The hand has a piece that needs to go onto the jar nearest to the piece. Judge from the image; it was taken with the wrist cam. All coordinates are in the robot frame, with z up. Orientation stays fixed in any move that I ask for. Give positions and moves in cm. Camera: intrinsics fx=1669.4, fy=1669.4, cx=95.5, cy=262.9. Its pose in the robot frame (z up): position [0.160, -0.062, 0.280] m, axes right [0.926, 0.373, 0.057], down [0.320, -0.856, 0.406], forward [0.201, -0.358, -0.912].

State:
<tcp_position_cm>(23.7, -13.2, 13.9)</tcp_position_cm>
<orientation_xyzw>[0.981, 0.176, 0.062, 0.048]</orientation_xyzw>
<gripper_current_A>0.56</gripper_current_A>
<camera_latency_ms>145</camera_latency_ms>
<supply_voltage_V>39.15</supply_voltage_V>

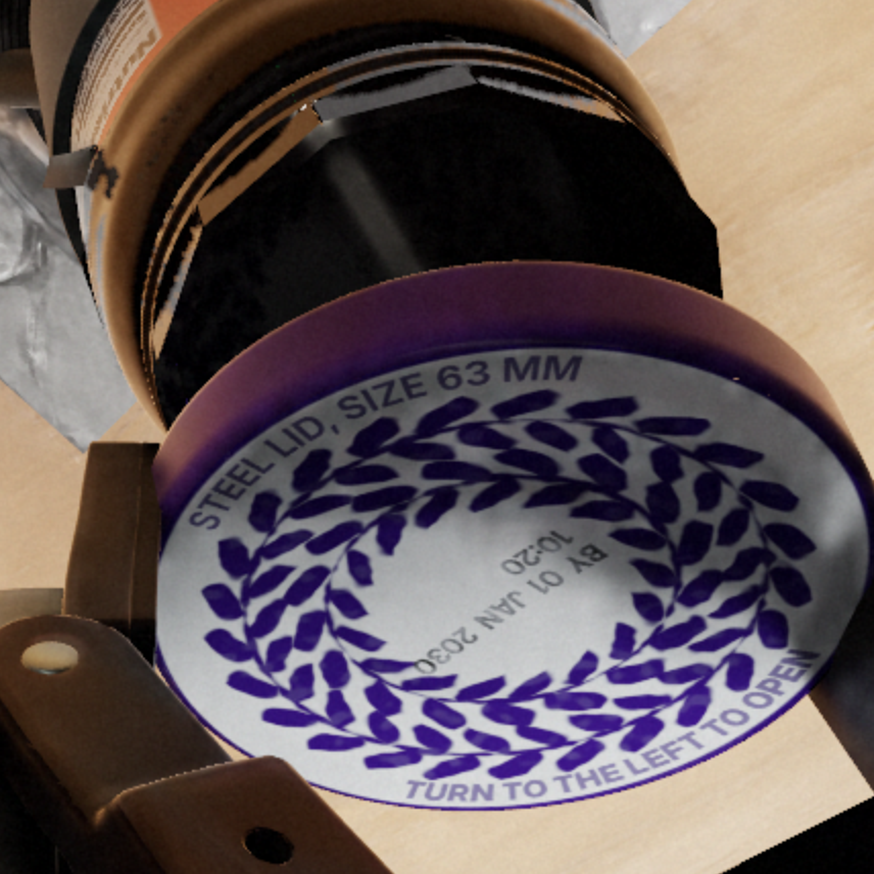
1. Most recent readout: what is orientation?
[0.981, 0.176, 0.062, 0.048]
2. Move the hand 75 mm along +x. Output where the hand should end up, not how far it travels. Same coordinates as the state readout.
(31.2, -13.2, 13.9)
